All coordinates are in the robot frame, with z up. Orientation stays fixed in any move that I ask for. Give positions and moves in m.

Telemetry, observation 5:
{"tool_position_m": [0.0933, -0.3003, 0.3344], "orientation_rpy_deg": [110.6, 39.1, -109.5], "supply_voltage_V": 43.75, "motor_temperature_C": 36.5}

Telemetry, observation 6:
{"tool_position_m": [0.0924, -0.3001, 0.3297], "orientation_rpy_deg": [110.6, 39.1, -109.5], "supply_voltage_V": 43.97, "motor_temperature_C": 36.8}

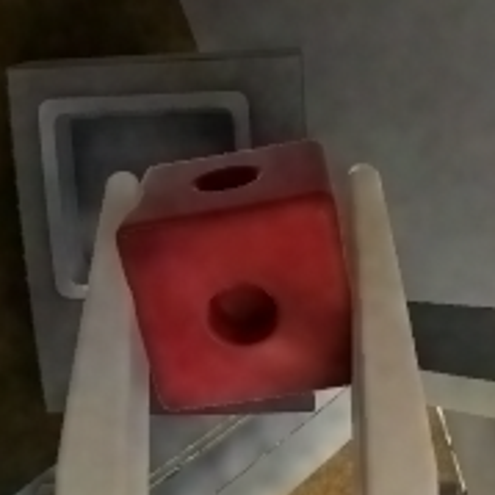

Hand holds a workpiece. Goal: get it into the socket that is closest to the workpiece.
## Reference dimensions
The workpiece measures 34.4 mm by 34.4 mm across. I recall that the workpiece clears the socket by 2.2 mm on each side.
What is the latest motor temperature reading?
36.8 C
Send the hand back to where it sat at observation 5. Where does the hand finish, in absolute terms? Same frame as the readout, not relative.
[0.0933, -0.3003, 0.3344]
